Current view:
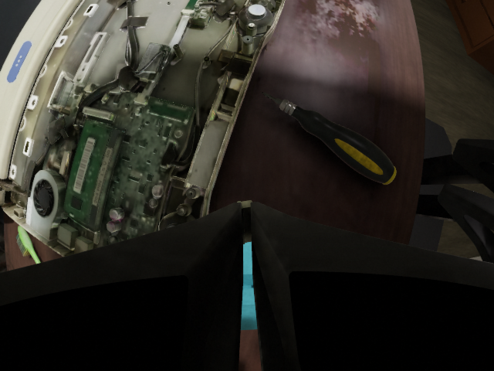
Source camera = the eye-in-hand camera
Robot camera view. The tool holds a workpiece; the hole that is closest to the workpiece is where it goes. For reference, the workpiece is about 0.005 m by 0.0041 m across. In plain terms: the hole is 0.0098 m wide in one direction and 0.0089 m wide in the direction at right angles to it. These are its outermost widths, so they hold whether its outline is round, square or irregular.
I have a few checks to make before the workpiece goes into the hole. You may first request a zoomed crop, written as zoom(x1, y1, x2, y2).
zoom(170, 170, 340, 340)
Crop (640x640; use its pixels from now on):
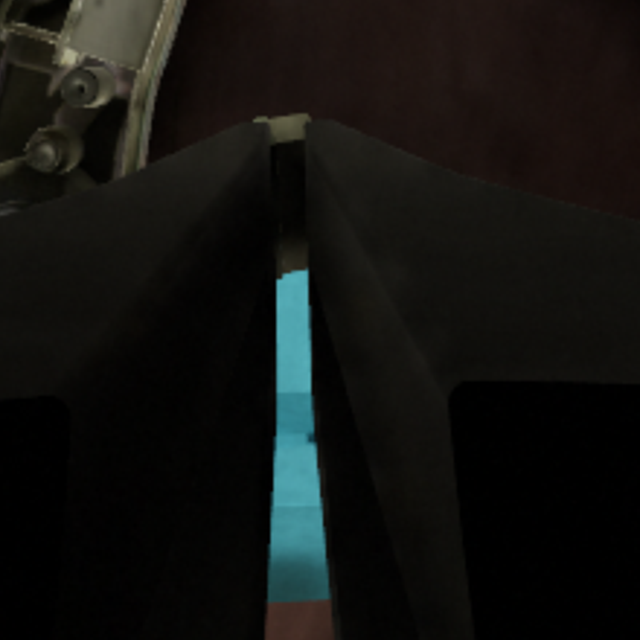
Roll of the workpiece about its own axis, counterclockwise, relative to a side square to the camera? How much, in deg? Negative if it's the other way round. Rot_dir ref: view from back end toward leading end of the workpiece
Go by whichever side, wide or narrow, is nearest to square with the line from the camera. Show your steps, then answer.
Across its leading end, its midline runs from x=266, y=267 to x=314, y=258
Square to the camera, that would run from x=266, y=263 to x=315, y=261
So it's rolled about 11° counterclockwise
Answer: 11
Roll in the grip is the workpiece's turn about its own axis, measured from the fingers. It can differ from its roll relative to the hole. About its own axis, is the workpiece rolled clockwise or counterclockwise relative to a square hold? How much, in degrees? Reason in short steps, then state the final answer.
Across its leading end, its midline runs from x=266, y=267 to x=314, y=258
Square in the fingers, that would run from x=266, y=263 to x=315, y=262
So it's rolled about 12° counterclockwise
Answer: Counterclockwise, 12°
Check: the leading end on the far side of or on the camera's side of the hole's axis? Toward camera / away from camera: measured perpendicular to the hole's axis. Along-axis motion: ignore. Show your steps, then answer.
Leading end at x=291, y=262, hole at x=300, y=418
Gap along the axis ≈ 31.1 mm
Pushed straight in, it lands at x=301, y=428
Its miss has a component of 9.6 px towards the camera
Scale that way ≈ 6.36 px/mm
Offset = 9.6 / 6.36 = 1.5 mm
Answer: Camera's side
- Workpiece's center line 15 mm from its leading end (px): x=286, y=151
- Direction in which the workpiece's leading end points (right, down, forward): [0.02, 0.83, 0.56]
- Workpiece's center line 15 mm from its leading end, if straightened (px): x=283, y=147
